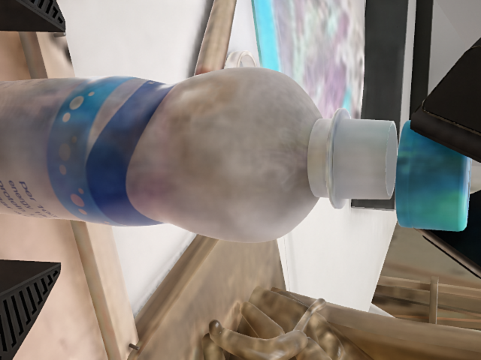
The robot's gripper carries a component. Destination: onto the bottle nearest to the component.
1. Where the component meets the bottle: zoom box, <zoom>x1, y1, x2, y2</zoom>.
<zoom>291, 110, 481, 300</zoom>
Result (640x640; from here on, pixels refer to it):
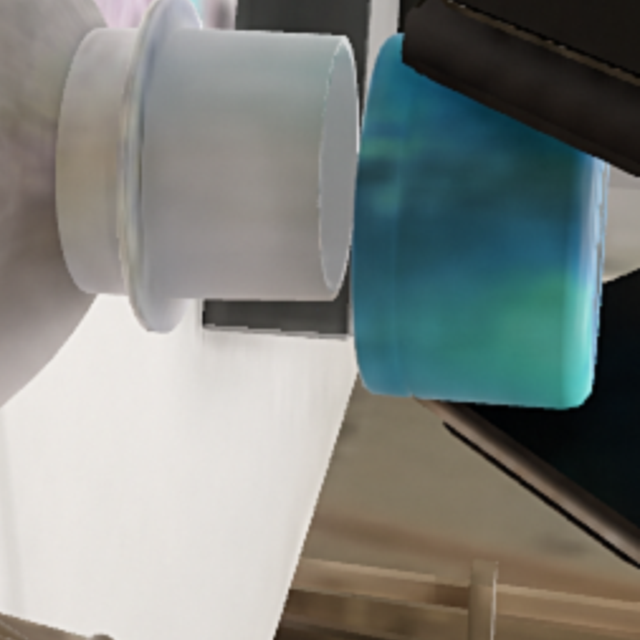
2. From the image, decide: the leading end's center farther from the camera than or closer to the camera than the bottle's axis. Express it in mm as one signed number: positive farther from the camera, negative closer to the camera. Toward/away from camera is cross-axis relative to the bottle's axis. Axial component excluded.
-10.9
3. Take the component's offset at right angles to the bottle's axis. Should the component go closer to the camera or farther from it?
Farther
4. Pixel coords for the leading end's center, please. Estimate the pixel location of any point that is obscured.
(382, 214)
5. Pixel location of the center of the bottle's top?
(339, 168)
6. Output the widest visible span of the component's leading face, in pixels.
358
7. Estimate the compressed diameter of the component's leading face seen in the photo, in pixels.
54
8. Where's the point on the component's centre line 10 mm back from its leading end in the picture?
(507, 220)
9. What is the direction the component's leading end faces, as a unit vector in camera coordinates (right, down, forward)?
[-0.88, -0.06, 0.46]
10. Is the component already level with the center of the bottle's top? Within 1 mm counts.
No
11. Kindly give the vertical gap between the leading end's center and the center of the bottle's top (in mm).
5.3
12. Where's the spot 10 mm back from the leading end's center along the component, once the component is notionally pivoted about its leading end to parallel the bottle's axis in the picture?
(508, 219)
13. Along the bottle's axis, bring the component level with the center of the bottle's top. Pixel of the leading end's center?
(318, 211)
